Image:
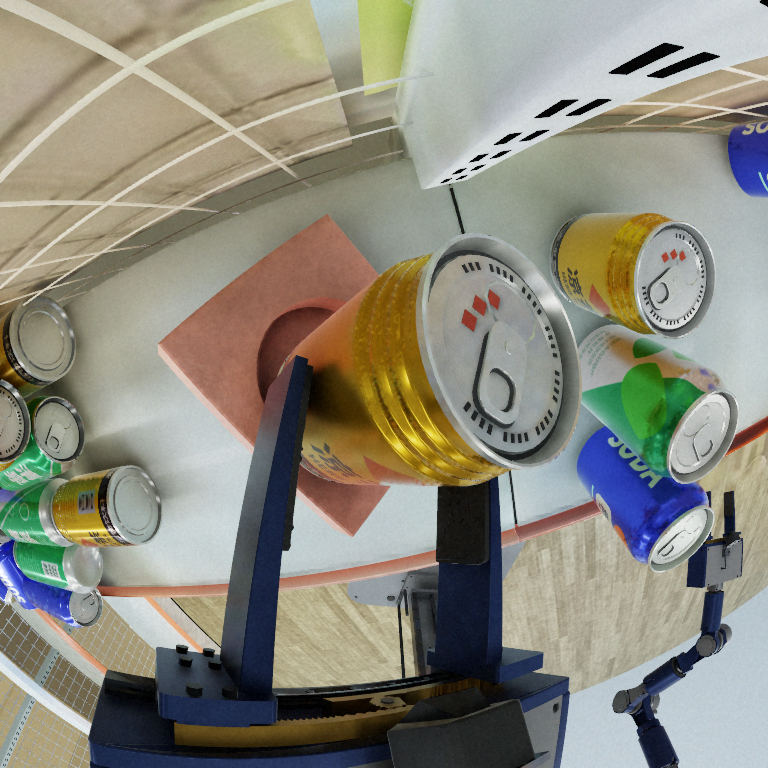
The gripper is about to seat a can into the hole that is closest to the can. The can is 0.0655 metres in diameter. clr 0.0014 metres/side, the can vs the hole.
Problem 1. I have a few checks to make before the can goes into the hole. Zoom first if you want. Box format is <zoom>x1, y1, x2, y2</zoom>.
<zoom>210, 250, 640, 680</zoom>
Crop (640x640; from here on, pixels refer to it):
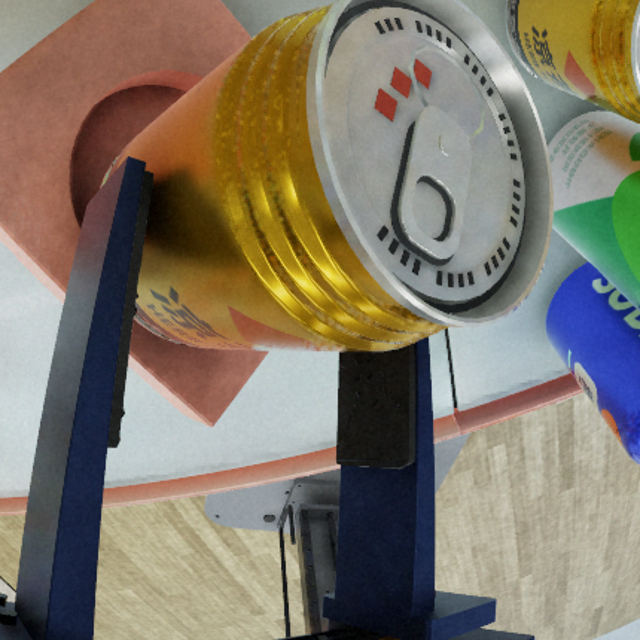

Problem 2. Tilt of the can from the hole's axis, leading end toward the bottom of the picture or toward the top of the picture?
Down

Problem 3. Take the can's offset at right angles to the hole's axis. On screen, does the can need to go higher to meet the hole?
Yes

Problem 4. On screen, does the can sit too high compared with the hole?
No

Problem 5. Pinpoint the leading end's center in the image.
(203, 232)

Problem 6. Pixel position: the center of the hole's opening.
(183, 181)

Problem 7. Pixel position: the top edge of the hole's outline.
(154, 71)

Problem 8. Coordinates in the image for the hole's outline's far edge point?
(275, 158)

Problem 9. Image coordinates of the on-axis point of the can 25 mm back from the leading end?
(249, 216)

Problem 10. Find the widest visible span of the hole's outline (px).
232

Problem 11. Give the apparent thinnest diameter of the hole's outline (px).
207

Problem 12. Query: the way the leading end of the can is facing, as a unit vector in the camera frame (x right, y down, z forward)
[-0.53, 0.21, 0.82]

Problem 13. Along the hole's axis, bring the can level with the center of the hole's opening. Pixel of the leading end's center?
(196, 233)

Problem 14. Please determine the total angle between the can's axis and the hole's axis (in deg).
4
